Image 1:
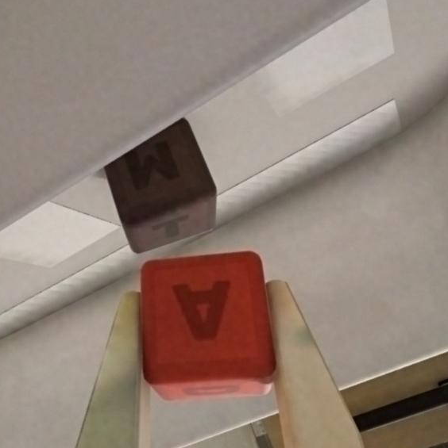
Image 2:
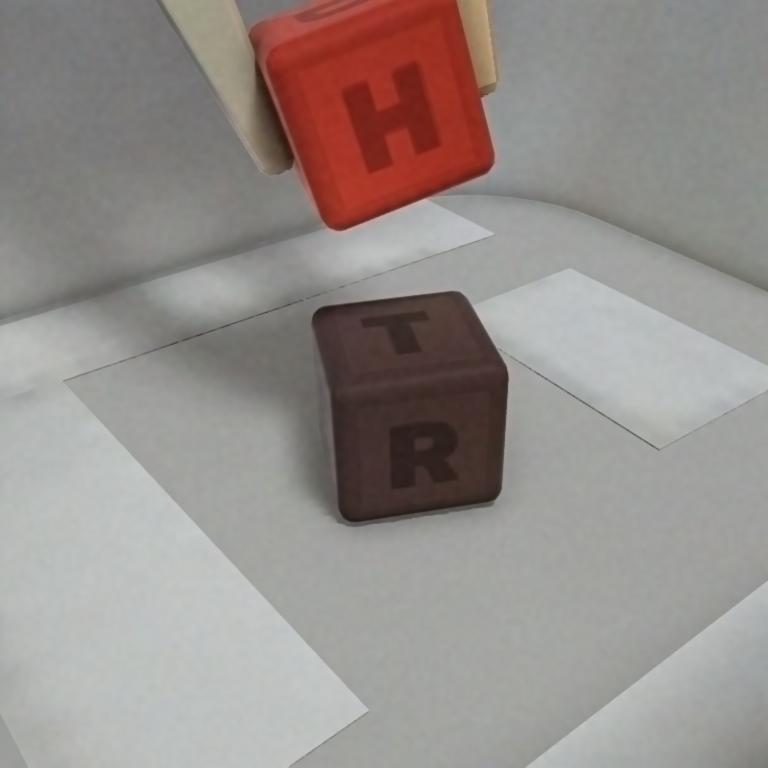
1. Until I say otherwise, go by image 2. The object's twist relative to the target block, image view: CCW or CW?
CCW

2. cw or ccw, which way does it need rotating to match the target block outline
cw

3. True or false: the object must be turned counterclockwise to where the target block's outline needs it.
False

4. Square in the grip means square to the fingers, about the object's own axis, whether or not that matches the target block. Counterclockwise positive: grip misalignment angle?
+1.5°

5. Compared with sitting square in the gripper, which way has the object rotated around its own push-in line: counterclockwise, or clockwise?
It has rotated counterclockwise, by 1.5 degrees.

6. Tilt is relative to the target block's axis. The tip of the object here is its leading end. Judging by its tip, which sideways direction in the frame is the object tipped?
Right

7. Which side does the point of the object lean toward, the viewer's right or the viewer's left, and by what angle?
The viewer's right, 15.8°

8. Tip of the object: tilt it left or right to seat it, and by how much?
Left by 15.8°

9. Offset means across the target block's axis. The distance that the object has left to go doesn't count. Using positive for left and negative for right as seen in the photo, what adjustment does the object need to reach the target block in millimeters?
-1.3 mm

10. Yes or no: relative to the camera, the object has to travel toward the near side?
Yes

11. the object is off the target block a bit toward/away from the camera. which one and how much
away, 17.4 mm

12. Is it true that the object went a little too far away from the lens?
Yes
